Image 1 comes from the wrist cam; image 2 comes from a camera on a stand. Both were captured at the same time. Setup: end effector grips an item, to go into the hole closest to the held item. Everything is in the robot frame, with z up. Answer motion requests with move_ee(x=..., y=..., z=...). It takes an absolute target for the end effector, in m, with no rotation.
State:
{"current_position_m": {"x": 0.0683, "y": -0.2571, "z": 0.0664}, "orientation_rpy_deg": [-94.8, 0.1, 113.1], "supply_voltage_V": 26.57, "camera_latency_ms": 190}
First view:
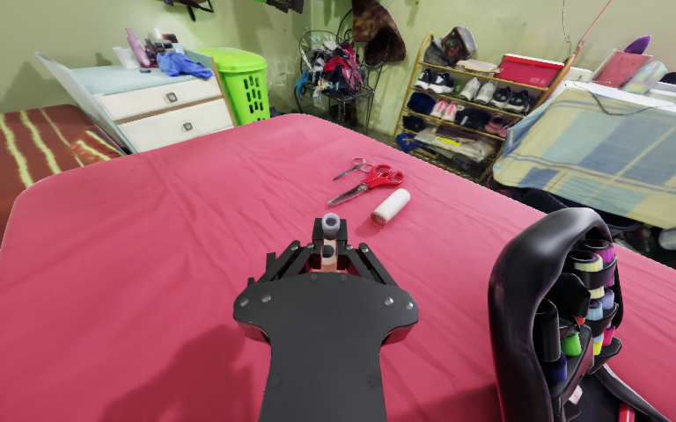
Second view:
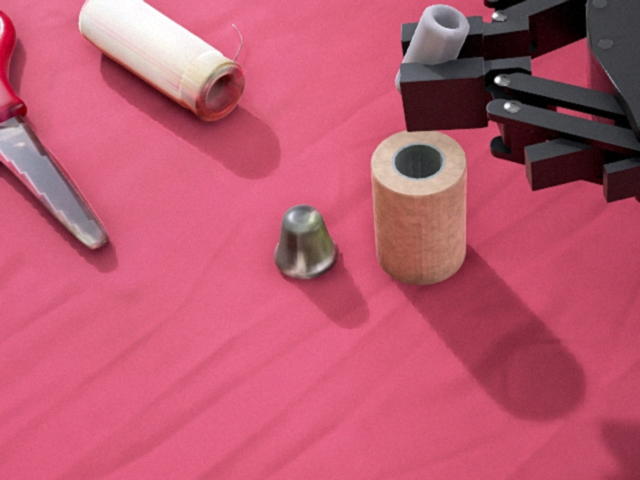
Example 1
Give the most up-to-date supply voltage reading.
26.57 V
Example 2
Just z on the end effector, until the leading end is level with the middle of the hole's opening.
move_ee(x=0.0683, y=-0.2571, z=0.0420)
